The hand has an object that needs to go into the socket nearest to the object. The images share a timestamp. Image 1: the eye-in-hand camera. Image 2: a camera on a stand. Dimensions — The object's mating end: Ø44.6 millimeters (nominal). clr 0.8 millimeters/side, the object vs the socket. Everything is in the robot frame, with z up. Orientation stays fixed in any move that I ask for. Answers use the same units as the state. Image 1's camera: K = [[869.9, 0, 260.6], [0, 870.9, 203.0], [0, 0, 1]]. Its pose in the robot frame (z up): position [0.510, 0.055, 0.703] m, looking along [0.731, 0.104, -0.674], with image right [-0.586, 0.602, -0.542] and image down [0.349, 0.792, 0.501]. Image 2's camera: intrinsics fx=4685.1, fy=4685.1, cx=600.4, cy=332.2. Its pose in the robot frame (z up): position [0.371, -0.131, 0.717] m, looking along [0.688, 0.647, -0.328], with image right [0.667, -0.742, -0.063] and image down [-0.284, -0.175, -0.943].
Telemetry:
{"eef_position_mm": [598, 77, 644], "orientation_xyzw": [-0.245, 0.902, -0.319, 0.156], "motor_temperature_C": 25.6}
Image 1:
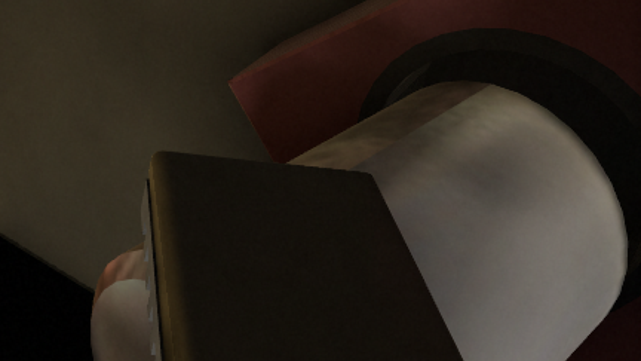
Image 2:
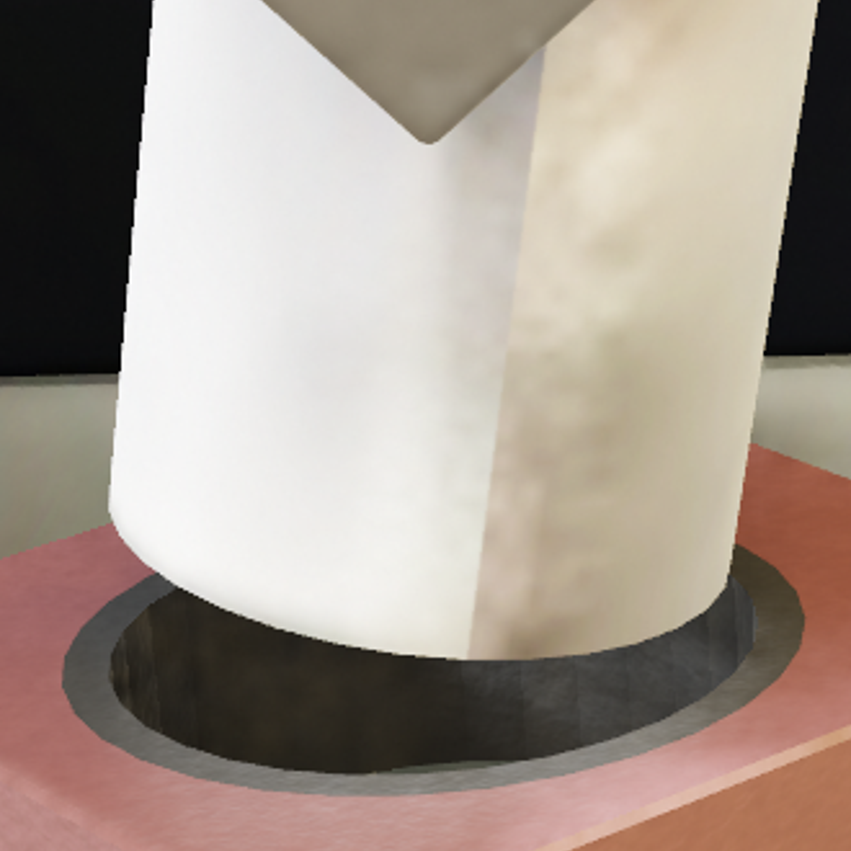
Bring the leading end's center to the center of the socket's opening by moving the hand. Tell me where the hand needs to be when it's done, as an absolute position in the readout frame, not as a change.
[598, 76, 637]
